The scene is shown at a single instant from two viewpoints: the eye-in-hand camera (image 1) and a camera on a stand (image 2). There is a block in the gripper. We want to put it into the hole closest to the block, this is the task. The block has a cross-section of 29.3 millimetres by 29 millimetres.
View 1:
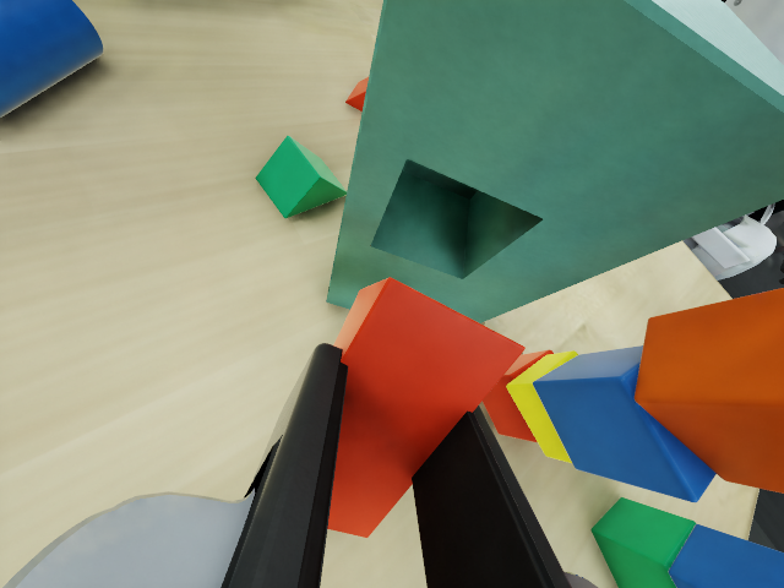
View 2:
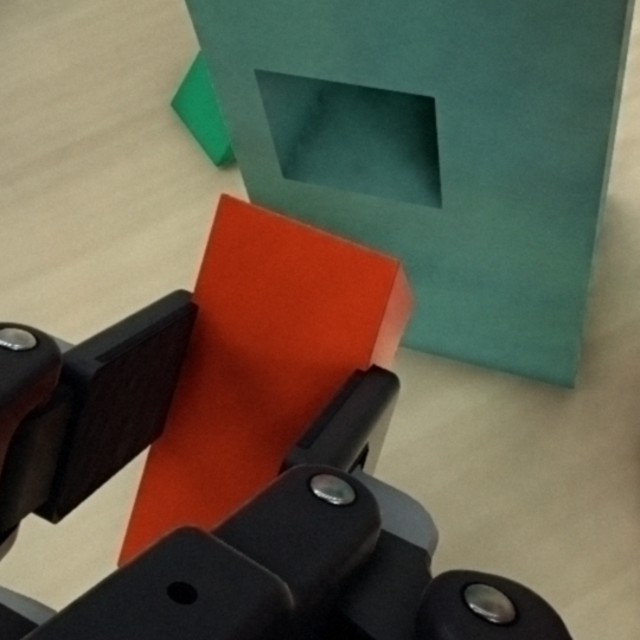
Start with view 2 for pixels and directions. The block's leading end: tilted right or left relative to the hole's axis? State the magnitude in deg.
2° right
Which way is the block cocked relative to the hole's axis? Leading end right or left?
Right
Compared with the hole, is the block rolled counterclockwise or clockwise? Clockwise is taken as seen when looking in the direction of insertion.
Clockwise
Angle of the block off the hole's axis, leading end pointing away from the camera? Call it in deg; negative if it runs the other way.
-19
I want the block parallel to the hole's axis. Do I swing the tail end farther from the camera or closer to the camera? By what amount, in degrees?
19° closer
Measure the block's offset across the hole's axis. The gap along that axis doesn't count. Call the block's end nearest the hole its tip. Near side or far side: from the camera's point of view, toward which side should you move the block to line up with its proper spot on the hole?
Near side
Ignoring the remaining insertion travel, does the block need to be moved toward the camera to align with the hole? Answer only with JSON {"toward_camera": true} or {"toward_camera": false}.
{"toward_camera": true}
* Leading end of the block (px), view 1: (428,312)
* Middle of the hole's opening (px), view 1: (442,235)
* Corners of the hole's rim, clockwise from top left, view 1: (406,158), (544,219), (462,279), (370,246)
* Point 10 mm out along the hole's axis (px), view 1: (437,269)
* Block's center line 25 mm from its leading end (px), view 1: (383,420)
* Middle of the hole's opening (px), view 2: (351,141)
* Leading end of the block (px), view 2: (323,249)
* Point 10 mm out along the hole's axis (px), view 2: (333,188)
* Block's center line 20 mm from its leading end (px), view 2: (273,367)
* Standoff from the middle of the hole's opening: 19.5 mm
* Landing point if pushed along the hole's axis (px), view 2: (358,156)
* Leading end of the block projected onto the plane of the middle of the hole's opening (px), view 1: (438,244)
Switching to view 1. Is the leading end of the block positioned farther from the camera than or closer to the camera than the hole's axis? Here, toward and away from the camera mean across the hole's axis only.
Farther
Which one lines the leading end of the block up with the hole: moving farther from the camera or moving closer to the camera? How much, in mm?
3.8 mm closer
